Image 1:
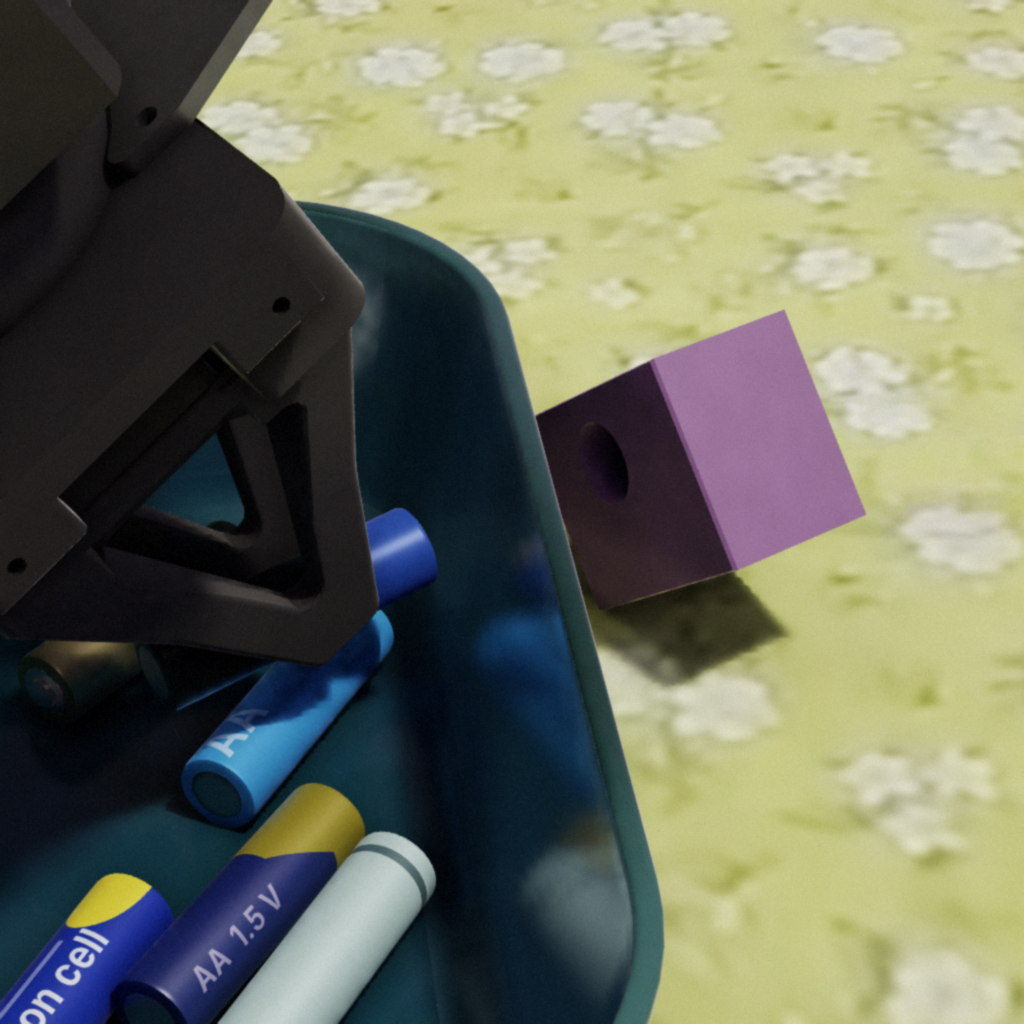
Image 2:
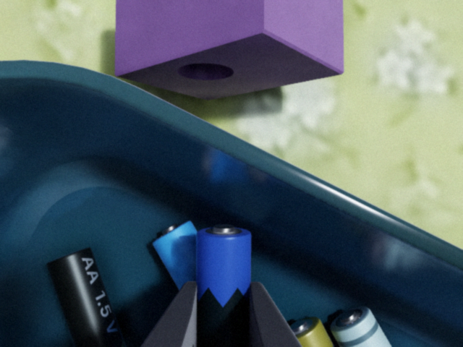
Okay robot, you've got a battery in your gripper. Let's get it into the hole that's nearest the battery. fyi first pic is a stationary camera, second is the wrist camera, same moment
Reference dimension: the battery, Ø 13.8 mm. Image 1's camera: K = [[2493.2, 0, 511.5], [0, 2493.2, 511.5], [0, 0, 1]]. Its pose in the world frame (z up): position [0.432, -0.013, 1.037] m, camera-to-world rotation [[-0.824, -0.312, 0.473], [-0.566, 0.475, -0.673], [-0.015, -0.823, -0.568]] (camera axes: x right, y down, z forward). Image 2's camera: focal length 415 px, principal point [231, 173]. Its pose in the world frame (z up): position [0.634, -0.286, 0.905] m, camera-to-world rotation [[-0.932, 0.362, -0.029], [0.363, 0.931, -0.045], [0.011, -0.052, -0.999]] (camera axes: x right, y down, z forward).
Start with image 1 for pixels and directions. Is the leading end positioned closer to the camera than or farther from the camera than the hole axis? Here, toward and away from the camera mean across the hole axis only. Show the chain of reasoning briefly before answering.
Image 1: leading end at [423, 541], hole at [603, 463]
Image 2: leading end at [223, 225], hole at [205, 72]
Let g be the gap along the axis, d the offset away from image 1's camera, and s the offset downward in image 1
s ≈ 1.1 mm
In image 1 it looks 32.1 mm out along the axis: 0.87 g + 0.49 d = 32.1
In image 2 it looks 4.8 mm across the axis (right is positive): -0.74 d + 0.68 s = 4.8
Solving: g = 40.0 mm, d = -5.5 mm
Final answer: closer
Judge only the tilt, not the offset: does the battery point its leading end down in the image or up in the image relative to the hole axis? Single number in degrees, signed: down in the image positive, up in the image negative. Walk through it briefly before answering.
Leading end at [423, 541]
50 mm back along its center line: [156, 671]
If it were straight, that would be at [152, 648]
The difference has a component of 23.1 px down in the image
At about 6.4 px/mm, that's 23.1 / 6.4 = 3.6 mm
Its back end leans asin(3.6 / 50) = 4° that way, so its leading end points up in the image
Final answer: -4
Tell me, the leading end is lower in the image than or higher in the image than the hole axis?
lower
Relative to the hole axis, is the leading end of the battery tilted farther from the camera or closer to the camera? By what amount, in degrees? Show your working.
If it were straight, the battery would be seen about 65° from end-on
It's seen about 69° from end-on
Its back end leans 69 - 65 = 4° farther from the camera, so its leading end points closer to the camera
Final answer: closer, 4 degrees
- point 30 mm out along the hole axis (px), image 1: [458, 520]
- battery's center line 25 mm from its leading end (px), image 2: [222, 322]
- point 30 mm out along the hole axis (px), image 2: [204, 186]
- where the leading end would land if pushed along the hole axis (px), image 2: [224, 69]
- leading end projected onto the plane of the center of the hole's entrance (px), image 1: [620, 463]
